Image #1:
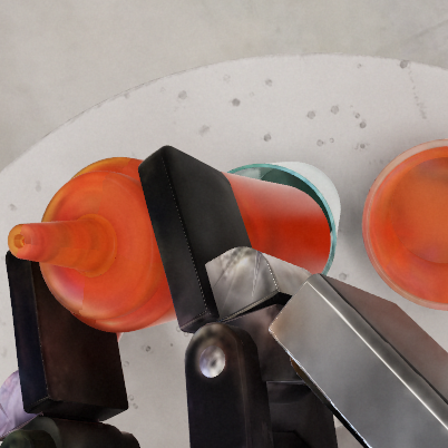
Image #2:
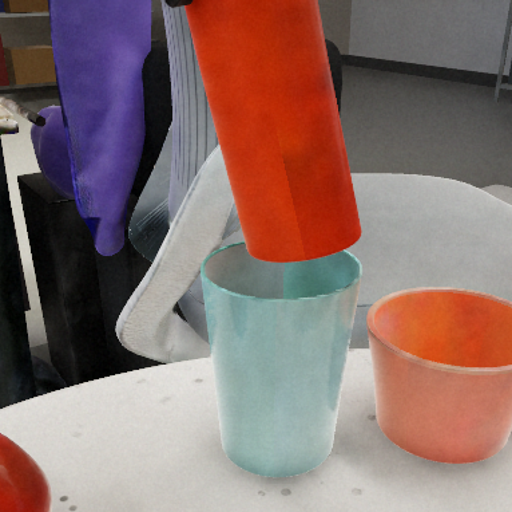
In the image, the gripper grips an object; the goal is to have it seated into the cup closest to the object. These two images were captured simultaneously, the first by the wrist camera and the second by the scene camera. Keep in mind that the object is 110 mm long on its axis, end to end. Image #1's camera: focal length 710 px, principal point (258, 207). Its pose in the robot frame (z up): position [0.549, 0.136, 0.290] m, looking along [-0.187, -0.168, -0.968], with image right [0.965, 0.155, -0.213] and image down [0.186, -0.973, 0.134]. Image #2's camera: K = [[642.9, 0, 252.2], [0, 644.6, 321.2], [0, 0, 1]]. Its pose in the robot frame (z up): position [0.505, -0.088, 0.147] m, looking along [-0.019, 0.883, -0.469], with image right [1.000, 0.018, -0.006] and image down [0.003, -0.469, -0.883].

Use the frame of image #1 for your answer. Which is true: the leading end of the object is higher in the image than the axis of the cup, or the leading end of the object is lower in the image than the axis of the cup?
higher
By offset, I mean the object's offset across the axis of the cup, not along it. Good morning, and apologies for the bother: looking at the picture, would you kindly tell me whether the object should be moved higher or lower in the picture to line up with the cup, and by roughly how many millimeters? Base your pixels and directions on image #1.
Lower, by 1.0 mm
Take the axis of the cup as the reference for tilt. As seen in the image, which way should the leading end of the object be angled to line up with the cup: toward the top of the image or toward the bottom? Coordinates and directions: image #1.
top
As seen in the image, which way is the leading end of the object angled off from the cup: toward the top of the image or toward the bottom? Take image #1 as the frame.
bottom
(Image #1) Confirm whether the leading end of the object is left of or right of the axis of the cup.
right
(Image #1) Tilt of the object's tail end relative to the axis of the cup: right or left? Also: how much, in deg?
left, 9 deg
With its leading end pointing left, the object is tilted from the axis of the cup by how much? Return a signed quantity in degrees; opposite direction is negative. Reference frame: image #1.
-9
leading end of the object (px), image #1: (278, 239)
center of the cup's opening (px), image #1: (260, 238)
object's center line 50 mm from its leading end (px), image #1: (208, 253)
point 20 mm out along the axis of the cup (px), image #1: (246, 250)
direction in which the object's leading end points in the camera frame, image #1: [0.36, -0.02, 0.93]
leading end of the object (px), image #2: (304, 243)
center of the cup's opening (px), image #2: (281, 265)
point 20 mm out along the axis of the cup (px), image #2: (282, 200)
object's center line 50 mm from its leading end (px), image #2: (276, 63)
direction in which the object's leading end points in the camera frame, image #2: [0.18, 0.90, 0.39]
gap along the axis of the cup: 6.2 mm
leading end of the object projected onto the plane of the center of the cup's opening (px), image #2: (303, 263)
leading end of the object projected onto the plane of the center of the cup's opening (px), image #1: (282, 236)
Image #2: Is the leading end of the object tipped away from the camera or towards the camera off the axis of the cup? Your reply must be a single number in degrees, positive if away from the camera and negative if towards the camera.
-4
